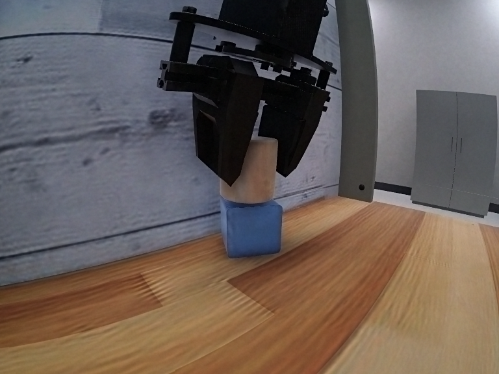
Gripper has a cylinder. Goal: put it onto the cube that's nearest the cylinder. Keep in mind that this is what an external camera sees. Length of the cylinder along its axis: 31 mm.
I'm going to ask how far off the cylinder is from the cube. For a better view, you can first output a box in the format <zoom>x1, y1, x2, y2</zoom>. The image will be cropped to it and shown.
<zoom>200, 110, 320, 230</zoom>
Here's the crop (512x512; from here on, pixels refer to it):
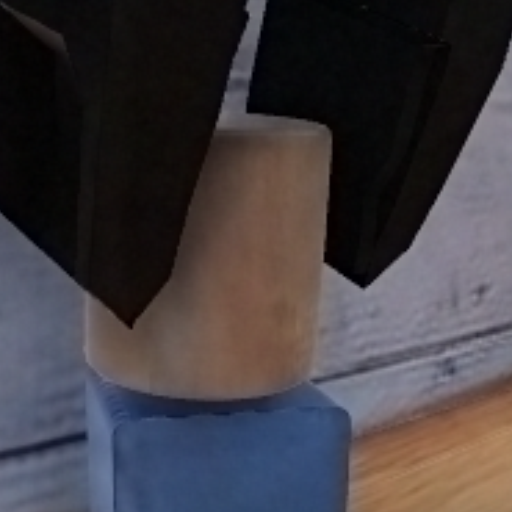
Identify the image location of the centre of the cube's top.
(208, 382)
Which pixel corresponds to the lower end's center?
(199, 363)
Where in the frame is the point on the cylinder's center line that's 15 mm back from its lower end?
(205, 246)
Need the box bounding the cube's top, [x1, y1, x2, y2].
[87, 351, 350, 420]
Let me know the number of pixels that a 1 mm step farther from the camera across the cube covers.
2.0
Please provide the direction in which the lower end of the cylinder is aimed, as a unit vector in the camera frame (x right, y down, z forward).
[-0.05, 0.96, 0.28]
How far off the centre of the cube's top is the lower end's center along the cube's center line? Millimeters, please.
4.3 mm
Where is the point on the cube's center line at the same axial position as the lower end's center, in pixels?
(208, 351)
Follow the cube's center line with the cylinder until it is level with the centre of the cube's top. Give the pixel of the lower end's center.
(199, 396)
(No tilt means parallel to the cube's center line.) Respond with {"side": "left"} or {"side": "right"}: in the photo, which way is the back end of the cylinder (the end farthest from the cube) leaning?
{"side": "right"}
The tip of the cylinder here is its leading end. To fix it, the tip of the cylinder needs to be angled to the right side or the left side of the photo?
It needs to be angled to the right side.
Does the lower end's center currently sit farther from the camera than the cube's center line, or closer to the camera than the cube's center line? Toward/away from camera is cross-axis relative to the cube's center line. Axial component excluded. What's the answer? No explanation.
closer
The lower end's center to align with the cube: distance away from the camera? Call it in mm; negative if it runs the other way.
6.7
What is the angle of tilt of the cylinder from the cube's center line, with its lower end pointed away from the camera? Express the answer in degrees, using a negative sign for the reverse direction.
4.1
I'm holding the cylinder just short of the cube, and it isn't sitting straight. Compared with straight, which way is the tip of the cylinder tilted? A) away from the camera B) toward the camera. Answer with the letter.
A
